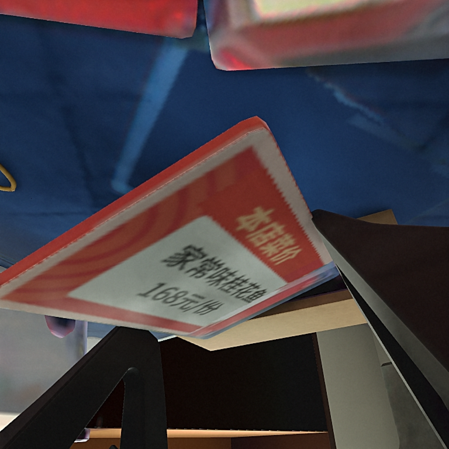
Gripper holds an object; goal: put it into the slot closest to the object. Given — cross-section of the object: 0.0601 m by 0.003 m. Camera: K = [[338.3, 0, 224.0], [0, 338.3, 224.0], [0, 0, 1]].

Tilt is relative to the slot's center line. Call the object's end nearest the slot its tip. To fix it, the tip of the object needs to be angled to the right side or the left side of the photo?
It needs to be angled to the right side.

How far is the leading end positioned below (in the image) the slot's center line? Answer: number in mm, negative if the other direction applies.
+5.1

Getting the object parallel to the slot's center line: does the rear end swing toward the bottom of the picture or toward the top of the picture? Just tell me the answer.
up

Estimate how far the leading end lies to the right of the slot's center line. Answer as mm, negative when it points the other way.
+0.8

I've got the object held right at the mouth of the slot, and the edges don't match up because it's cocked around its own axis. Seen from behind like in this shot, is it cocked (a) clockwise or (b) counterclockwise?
b

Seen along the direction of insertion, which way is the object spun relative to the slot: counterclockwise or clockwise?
It's spun counterclockwise.

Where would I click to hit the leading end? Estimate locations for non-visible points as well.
(269,305)

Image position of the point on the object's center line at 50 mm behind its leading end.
(215,276)

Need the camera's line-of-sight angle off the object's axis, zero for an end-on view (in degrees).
19°

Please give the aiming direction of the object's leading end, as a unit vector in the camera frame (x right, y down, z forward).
[0.41, 0.36, 0.84]

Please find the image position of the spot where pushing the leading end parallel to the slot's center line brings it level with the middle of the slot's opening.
(271,307)
